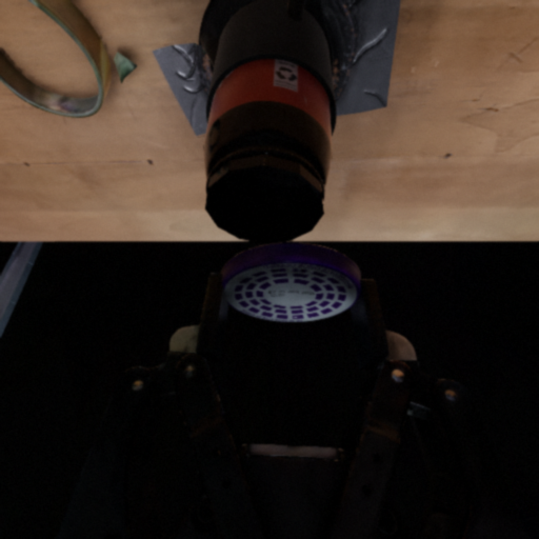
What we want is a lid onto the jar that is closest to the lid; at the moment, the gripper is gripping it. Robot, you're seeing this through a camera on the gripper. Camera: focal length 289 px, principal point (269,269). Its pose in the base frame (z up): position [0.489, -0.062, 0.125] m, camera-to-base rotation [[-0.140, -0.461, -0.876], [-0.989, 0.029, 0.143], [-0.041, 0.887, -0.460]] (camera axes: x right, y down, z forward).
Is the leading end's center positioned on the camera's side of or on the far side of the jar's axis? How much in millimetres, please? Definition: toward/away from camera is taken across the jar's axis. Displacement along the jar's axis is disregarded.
12 mm to the far side
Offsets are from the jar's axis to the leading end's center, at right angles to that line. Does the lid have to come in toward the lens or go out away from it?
in
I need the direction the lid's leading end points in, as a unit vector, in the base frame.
[-0.06, 0.01, -1.00]
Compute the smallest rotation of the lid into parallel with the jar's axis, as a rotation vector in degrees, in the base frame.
[-1, -3, 0]
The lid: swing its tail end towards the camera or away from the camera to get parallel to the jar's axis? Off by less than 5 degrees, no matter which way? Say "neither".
neither
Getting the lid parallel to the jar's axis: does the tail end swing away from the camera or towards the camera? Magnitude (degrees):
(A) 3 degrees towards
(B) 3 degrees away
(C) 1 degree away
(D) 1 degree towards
B
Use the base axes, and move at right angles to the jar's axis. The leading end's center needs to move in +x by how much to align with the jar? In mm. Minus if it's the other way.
+14
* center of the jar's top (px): (264,211)
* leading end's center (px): (289,282)
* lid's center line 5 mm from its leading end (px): (289,291)
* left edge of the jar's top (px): (205,209)
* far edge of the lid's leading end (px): (286,309)
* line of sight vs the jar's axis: 51 degrees
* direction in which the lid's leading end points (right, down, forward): [0.04, -0.86, 0.51]
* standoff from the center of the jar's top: 34 mm
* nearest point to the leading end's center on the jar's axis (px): (260,270)
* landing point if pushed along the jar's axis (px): (290,226)
